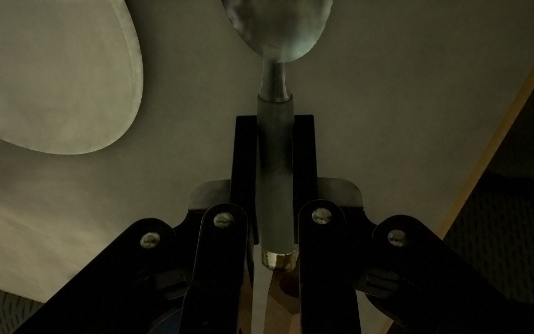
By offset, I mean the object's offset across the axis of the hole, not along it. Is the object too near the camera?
No
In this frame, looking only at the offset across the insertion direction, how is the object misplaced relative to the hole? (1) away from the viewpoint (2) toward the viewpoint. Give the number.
1
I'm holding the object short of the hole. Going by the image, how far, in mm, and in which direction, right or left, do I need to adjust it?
10.4 mm, right
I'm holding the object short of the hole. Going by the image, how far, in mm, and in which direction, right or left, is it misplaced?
10.4 mm, left
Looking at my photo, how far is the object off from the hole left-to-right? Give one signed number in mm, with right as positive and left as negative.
-10.4 mm
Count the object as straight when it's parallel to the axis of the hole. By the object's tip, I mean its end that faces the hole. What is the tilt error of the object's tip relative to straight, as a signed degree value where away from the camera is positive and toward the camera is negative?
+3°
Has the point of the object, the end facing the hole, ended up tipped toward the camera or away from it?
Away from it
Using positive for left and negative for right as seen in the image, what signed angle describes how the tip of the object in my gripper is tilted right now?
-4°
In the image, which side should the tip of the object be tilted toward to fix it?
Left
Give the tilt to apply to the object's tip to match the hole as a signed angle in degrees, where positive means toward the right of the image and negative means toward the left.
-4°
